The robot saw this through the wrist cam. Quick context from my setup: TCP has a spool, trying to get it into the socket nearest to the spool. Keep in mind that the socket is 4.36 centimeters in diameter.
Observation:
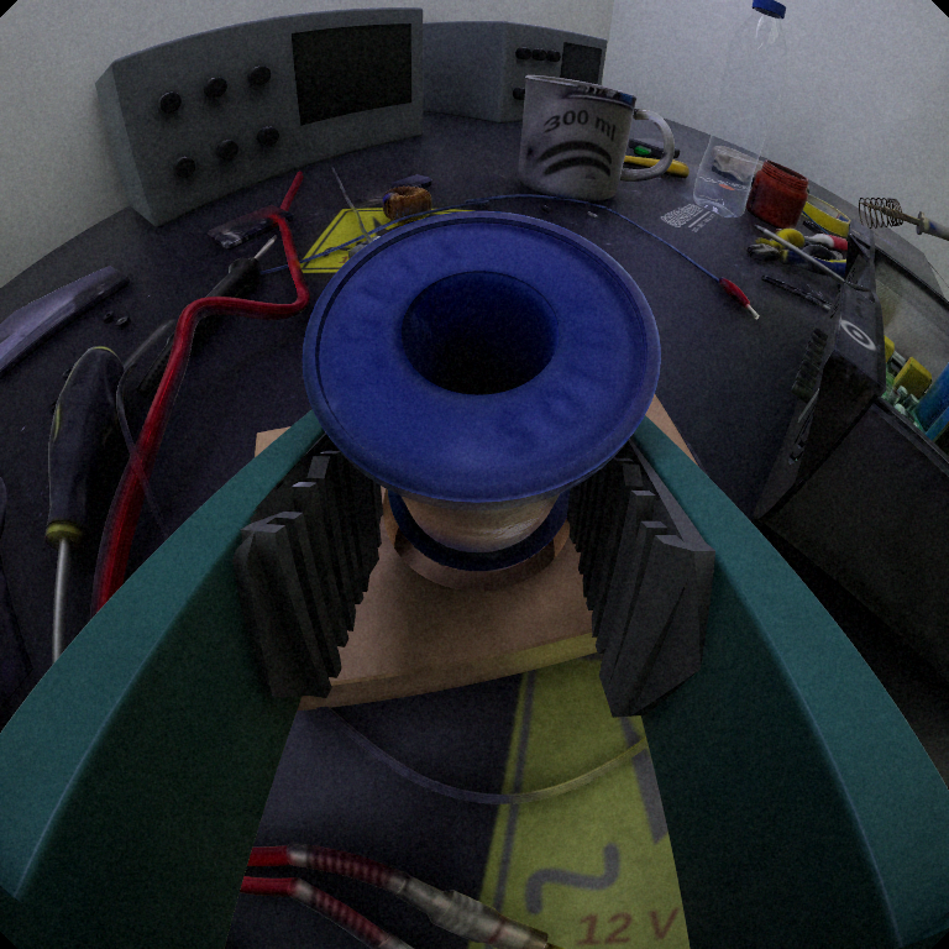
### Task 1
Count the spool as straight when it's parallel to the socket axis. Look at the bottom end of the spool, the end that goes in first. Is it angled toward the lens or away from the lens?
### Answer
away
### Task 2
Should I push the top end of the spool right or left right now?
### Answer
Right
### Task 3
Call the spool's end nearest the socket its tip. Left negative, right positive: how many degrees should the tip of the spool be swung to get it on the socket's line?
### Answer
-2°
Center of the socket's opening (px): (478, 501)
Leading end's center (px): (480, 481)
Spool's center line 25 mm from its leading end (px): (480, 430)
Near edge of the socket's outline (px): (470, 592)
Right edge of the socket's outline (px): (572, 509)
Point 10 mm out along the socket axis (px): (480, 476)
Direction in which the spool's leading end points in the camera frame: [0.02, 0.34, 0.94]
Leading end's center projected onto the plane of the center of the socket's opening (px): (478, 501)
